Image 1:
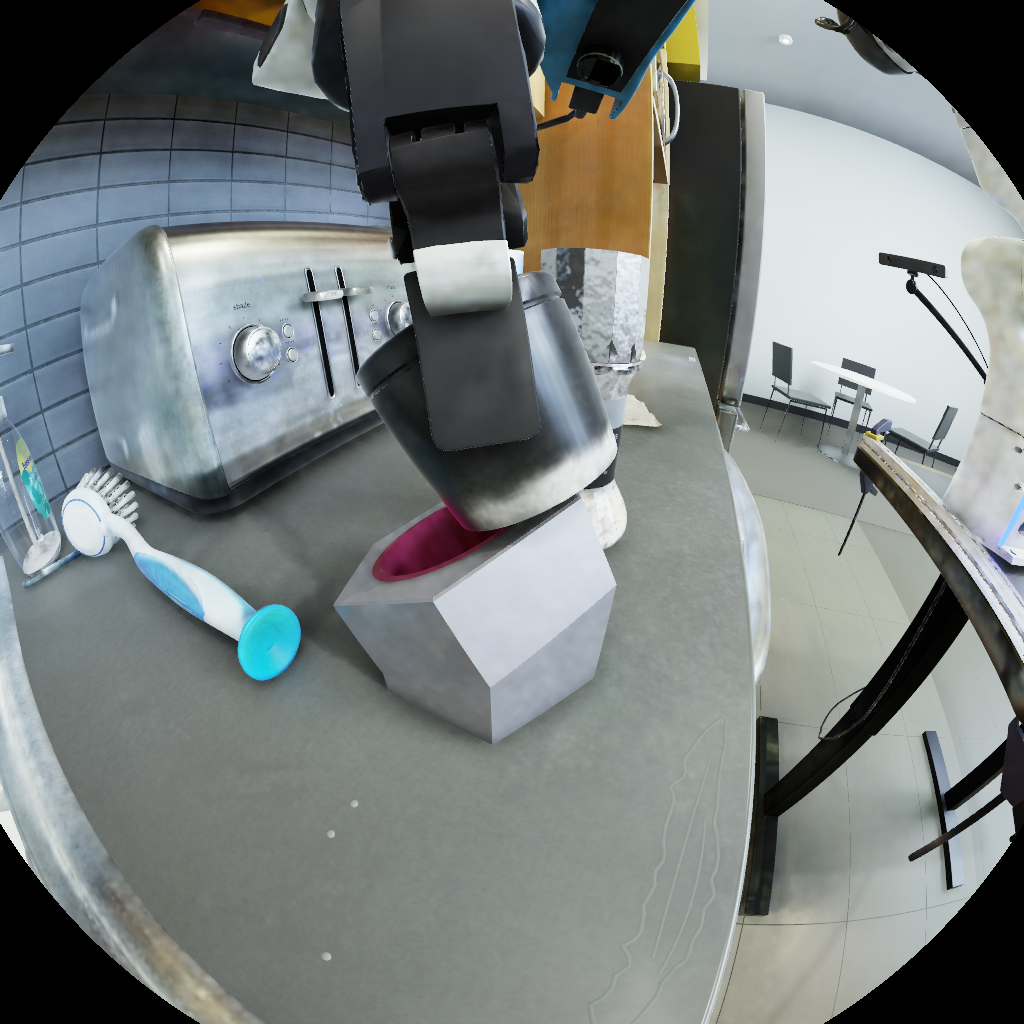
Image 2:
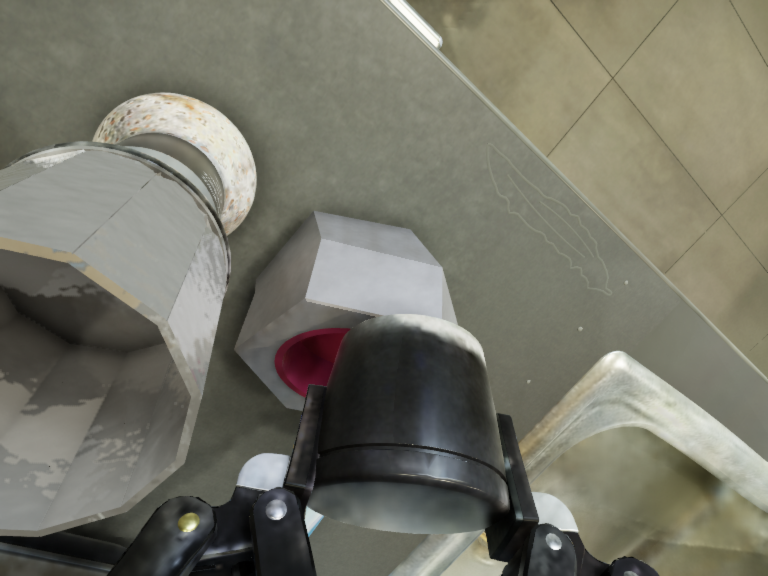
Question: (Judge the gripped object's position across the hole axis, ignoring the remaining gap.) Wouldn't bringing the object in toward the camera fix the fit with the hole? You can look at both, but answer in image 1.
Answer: No
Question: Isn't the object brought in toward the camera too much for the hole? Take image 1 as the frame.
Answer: Yes
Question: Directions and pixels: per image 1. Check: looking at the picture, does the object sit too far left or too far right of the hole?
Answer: Too far right
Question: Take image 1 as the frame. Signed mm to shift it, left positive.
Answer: 29.6 mm
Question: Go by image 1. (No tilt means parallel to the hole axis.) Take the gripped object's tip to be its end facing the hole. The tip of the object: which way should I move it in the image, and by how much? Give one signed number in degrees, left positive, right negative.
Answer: 3°
